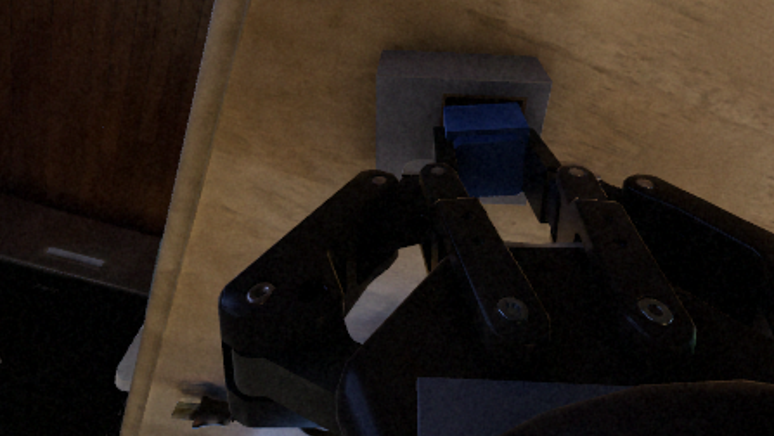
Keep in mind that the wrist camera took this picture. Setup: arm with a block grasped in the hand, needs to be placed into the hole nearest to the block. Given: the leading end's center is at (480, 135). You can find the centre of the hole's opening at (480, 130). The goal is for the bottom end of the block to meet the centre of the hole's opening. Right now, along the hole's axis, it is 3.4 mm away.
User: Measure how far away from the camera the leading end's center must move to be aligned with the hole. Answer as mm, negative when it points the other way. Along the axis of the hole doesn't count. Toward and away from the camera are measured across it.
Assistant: -0.1
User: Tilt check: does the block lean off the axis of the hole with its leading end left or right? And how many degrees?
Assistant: Left, 1°
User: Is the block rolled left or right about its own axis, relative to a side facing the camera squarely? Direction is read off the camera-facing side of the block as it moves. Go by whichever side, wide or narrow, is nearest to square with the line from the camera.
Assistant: Right
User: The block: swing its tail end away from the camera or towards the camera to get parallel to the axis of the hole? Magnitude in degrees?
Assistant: Away, 1°
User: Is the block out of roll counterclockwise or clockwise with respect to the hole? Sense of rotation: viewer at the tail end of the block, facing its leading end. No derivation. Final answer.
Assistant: Counterclockwise
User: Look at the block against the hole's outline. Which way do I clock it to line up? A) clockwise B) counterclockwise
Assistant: A
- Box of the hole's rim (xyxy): [440, 96, 523, 161]
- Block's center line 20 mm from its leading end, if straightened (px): (487, 165)
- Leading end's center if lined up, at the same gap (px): (481, 135)
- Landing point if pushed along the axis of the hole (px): (479, 131)
